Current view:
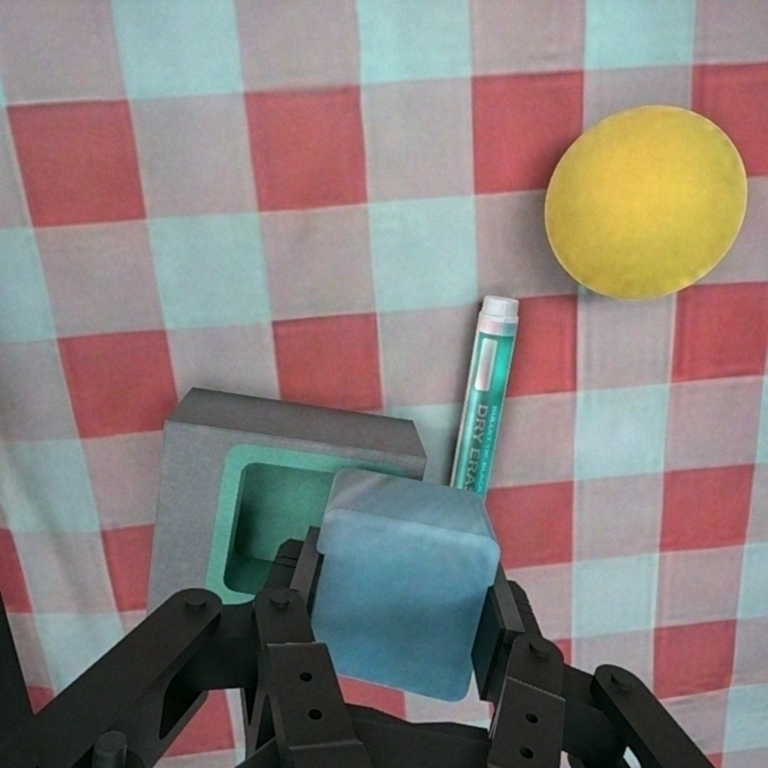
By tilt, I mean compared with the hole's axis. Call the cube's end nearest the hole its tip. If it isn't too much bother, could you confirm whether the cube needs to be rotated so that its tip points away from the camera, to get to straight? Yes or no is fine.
No
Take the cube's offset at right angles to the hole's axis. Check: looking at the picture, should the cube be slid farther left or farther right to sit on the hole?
Farther left
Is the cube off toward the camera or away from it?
away
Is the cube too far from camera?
Yes
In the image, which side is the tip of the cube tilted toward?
Right
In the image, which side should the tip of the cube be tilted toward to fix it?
Left
